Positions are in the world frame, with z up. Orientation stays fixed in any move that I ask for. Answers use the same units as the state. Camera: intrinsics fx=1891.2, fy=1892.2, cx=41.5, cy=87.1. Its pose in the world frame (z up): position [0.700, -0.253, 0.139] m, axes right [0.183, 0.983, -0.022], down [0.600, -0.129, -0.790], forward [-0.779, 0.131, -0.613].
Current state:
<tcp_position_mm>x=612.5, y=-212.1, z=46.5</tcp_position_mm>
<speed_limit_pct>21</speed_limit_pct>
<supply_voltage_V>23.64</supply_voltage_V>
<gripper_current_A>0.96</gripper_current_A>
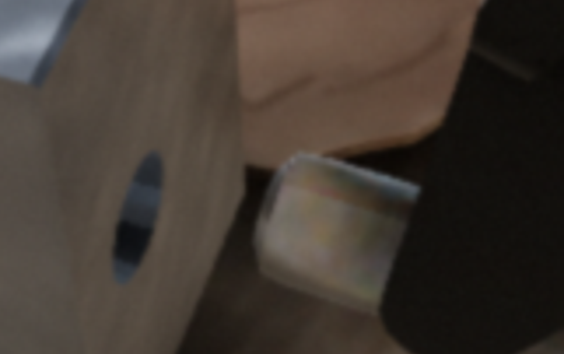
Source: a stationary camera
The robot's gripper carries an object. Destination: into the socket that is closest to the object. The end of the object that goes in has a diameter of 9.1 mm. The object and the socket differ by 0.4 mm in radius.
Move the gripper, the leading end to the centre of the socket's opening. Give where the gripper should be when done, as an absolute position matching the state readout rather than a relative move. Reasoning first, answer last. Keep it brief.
Now at x=612.5, y=-212.1, z=46.5
Move by x=-4.8, y=-8.0, z=-3.6
x: 612.5 - 4.8 = 607.7
y: -212.1 - 8.0 = -220.1
z: 46.5 - 3.6 = 42.9
=> x=607.7, y=-220.1, z=42.9
